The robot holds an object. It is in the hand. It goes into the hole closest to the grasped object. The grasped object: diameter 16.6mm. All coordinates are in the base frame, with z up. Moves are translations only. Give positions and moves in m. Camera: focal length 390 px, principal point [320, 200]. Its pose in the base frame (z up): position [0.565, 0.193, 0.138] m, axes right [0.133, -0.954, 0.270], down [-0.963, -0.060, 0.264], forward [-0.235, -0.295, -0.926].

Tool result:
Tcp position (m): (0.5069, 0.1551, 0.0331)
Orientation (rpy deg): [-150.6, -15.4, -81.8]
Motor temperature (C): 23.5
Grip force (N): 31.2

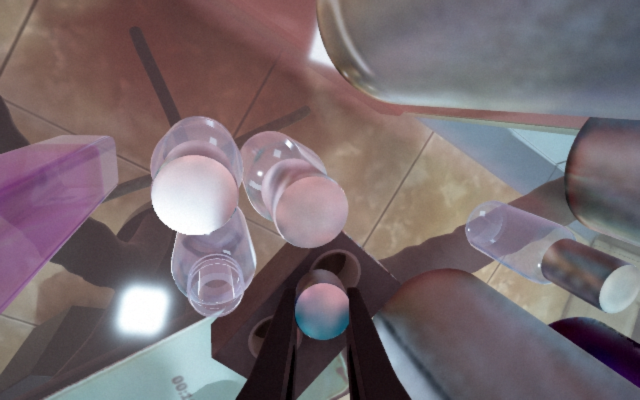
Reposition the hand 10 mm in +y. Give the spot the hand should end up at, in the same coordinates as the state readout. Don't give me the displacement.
(0.5069, 0.1651, 0.0331)
